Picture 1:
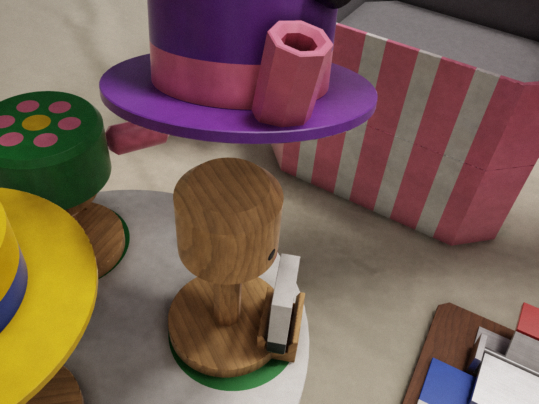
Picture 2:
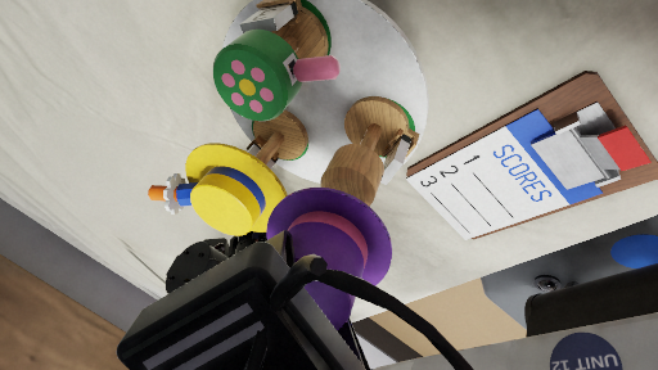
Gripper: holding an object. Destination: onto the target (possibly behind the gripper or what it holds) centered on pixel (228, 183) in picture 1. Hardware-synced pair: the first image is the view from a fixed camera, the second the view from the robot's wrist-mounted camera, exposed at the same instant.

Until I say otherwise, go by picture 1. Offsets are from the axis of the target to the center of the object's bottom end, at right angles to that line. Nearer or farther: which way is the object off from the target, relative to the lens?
Nearer

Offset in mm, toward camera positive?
4 mm

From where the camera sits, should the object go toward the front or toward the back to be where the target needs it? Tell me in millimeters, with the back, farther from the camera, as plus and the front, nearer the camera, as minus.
+4 mm

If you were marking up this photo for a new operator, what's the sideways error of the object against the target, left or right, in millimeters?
Right, 3 mm

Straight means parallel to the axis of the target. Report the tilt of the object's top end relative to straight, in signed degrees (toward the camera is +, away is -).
-14°
